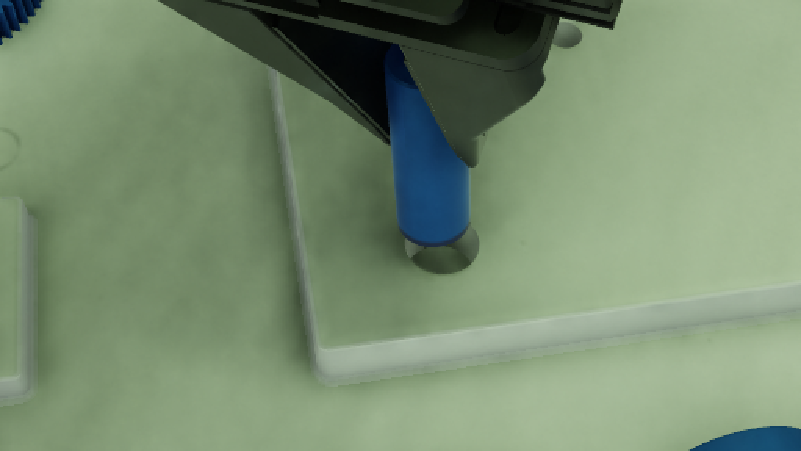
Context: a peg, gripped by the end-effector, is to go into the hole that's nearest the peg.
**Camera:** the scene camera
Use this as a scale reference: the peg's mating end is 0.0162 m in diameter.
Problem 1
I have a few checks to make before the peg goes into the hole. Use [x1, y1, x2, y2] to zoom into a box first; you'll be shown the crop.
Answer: [260, 50, 580, 370]
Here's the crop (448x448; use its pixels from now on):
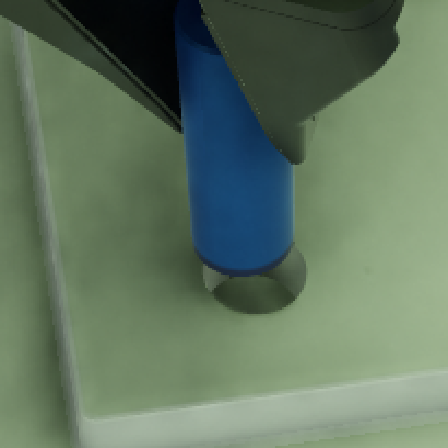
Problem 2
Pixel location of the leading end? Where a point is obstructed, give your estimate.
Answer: (243, 237)
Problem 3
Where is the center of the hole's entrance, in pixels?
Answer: (254, 270)
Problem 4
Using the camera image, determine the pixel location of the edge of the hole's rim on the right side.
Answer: (306, 273)
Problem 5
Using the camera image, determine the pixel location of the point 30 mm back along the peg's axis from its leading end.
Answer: (235, 107)
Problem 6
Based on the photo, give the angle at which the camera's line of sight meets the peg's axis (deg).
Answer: 38 deg
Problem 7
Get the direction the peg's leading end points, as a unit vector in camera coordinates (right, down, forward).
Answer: [0.06, 0.62, 0.78]
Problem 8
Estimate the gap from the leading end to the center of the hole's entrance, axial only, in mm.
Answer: 11.5 mm
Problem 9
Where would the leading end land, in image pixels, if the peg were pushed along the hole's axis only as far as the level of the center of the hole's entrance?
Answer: (240, 279)
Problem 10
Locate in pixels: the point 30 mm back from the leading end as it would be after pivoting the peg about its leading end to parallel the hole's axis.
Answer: (250, 115)
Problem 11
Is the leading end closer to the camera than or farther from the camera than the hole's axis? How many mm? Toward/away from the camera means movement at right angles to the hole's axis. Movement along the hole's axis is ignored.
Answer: Closer, 2.0 mm
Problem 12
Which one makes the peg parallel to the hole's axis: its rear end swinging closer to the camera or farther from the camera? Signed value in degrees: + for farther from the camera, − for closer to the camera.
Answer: -3
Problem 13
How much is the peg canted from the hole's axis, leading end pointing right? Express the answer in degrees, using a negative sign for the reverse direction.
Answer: 4
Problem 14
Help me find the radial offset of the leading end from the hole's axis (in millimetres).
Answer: 2.9 mm
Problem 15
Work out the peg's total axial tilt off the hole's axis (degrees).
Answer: 5 deg
